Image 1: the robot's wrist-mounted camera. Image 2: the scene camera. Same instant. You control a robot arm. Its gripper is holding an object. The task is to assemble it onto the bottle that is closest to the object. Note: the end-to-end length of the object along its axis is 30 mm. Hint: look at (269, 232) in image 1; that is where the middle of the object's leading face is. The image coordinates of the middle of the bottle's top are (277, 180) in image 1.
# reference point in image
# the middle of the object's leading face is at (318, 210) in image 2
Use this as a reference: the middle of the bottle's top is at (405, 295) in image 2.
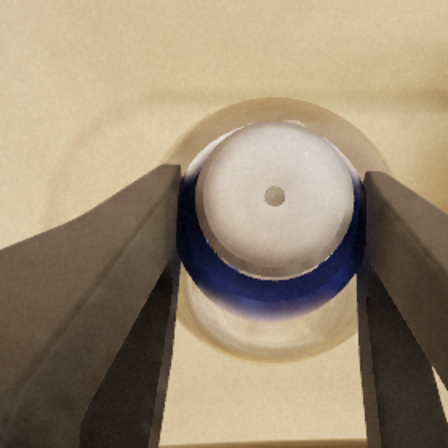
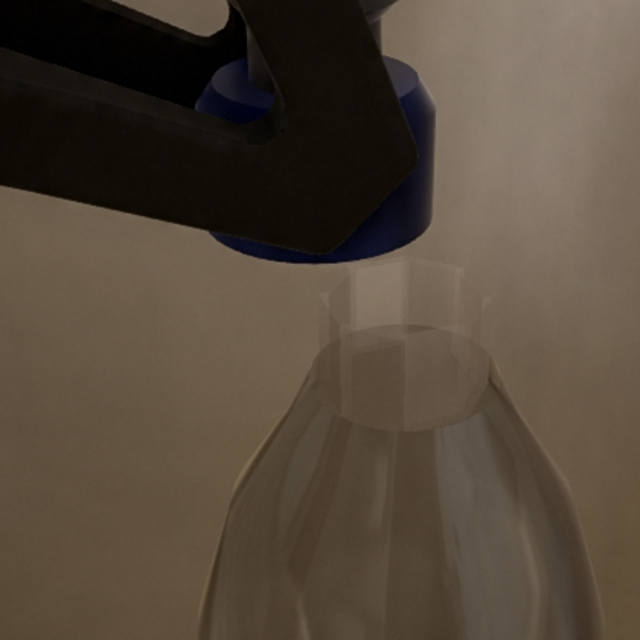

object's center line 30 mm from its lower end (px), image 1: (274, 196)
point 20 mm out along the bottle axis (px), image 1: (280, 152)
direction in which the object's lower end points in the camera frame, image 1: [0.02, 0.18, 0.98]
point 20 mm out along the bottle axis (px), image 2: (407, 140)
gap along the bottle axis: 12.0 mm
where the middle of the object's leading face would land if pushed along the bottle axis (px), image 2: (321, 301)
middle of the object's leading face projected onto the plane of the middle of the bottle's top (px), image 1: (268, 242)

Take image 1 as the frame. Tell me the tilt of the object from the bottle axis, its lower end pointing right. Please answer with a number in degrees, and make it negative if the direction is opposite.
-1

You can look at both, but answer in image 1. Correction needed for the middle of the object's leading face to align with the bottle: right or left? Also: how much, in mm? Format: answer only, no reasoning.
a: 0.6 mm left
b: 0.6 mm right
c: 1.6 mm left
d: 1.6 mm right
d

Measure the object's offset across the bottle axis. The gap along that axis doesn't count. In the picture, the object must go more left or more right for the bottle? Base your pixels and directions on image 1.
More right

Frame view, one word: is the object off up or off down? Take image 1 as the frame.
down

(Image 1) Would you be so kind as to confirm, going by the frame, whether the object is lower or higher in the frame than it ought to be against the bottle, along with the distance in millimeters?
Lower, 10.2 mm

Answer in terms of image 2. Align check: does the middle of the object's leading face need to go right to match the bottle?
yes

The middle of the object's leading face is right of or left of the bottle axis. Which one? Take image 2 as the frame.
left
